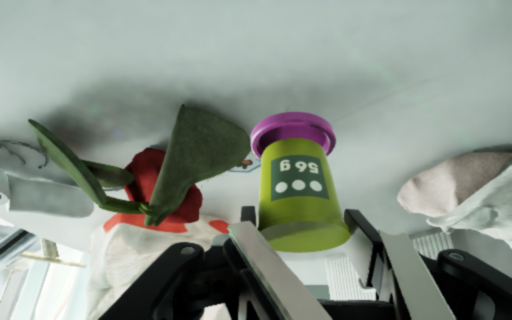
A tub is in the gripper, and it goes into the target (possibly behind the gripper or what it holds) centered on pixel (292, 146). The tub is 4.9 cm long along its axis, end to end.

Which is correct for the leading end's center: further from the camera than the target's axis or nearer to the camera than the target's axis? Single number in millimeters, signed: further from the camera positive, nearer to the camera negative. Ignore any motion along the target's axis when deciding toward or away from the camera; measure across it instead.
0
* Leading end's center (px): (293, 156)
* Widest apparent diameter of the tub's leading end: 64 px
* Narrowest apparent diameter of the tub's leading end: 35 px
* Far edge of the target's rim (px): (293, 164)
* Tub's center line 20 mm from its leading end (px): (295, 186)
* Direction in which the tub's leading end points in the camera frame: [0.01, -0.84, 0.54]
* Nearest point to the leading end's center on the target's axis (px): (293, 155)
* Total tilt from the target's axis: 2.4 degrees
